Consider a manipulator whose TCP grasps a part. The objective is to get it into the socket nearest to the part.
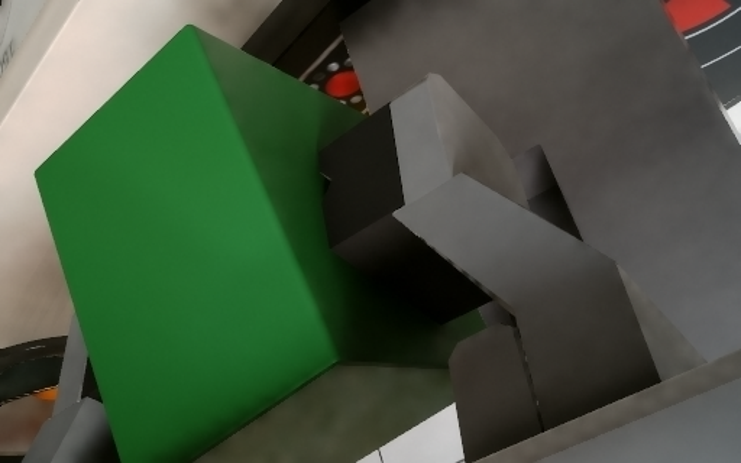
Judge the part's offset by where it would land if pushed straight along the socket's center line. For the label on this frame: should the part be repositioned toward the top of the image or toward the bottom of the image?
Top
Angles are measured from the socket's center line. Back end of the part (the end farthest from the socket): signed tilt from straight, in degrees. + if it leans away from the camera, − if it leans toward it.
-3°
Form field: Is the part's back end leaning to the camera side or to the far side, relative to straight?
The back end leans 3° to the camera side.
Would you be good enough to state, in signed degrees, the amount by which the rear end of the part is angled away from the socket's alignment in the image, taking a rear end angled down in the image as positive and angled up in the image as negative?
+2°
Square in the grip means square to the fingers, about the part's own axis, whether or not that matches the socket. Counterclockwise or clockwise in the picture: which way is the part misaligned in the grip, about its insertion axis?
counterclockwise
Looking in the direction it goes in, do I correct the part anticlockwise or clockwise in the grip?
clockwise
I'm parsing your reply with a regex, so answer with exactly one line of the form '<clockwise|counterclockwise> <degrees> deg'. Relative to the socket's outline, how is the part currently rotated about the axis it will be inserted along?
counterclockwise 7 deg
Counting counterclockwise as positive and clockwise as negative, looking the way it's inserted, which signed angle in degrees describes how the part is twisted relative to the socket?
7°
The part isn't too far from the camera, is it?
No, it isn't.
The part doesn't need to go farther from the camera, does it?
Yes, it does.
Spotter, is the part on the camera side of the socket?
Yes
